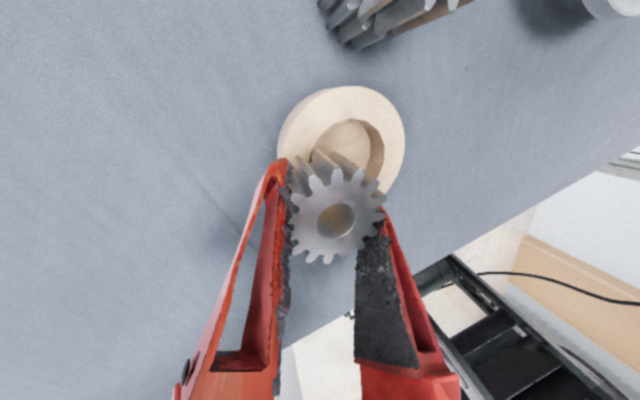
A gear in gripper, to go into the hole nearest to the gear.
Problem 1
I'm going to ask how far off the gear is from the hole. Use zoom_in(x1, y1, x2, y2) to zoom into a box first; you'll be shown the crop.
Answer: zoom_in(130, 40, 440, 350)
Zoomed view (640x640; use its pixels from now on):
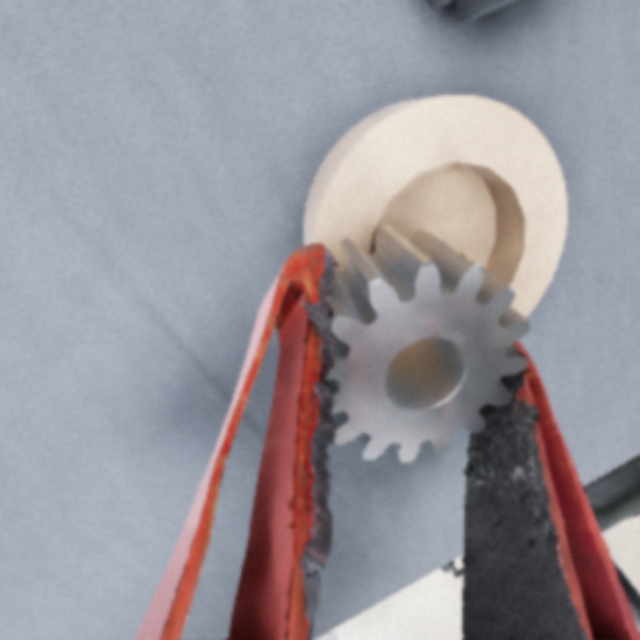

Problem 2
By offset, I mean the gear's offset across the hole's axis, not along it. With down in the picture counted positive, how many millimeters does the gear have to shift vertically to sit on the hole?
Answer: -9.2 mm

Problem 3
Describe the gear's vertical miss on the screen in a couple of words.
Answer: Too far down
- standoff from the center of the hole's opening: 1.23 cm
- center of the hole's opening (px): [451, 254]
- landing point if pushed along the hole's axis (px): [374, 296]
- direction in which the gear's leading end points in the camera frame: [-0.28, -0.46, 0.84]
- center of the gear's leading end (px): [388, 316]
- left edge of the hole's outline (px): [368, 262]
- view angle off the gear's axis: 30°
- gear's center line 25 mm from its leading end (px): [426, 375]

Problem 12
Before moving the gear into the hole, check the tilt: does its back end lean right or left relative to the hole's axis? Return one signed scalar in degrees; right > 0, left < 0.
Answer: -1
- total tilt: 1°
